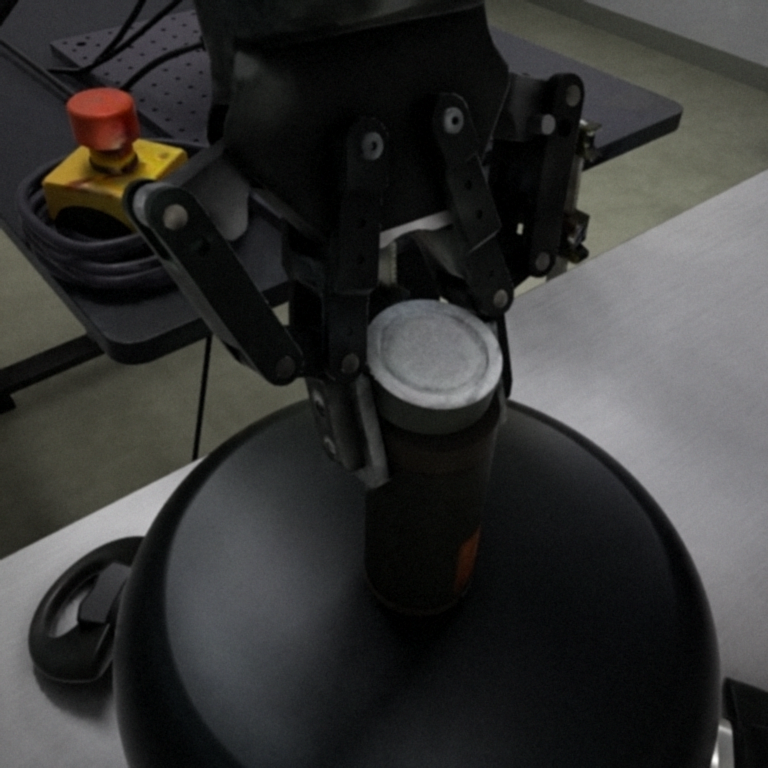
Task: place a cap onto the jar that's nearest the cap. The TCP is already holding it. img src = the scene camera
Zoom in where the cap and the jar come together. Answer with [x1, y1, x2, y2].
[310, 250, 550, 490]
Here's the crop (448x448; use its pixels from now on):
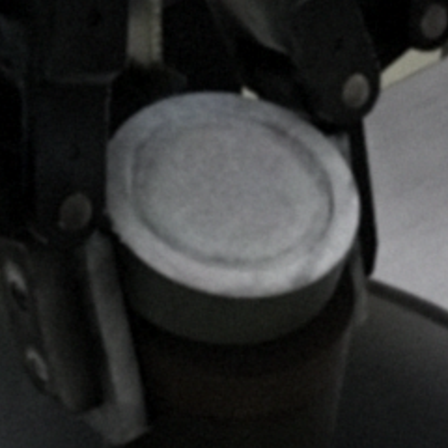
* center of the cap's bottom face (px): (216, 239)
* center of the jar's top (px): (230, 283)
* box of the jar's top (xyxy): [107, 202, 355, 375]
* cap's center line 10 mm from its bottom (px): (227, 199)
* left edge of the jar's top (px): (105, 272)
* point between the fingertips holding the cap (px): (220, 376)
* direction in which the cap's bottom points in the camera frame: [-0.13, 0.61, 0.78]
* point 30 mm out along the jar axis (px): (244, 137)
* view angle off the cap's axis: 40°
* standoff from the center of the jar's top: 6.5 mm
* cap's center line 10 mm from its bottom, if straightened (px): (220, 192)
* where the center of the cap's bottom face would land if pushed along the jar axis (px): (214, 269)
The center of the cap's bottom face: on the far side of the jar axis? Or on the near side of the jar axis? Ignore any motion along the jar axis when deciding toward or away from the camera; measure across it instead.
far side
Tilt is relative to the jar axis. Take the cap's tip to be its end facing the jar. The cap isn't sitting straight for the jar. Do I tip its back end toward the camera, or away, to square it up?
Away
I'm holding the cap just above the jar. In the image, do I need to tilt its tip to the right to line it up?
Yes
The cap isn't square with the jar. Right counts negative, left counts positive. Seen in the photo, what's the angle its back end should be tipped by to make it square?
7°
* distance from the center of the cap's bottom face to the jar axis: 4.2 mm
